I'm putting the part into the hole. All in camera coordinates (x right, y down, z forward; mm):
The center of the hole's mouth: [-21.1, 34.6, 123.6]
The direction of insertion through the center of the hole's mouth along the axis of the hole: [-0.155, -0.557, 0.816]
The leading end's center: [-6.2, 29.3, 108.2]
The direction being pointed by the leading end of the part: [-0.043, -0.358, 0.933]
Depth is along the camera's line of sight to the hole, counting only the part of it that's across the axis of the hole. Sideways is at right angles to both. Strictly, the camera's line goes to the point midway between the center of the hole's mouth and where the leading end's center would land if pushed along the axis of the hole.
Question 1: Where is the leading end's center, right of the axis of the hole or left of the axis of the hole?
right

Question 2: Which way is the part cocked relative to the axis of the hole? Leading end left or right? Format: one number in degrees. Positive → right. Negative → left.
6

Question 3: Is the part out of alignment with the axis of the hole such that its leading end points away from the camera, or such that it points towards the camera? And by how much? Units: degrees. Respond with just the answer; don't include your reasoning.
13° away

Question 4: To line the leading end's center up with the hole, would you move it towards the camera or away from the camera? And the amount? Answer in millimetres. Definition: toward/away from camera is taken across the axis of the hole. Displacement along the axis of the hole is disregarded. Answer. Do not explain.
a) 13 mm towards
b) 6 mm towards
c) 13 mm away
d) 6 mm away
c
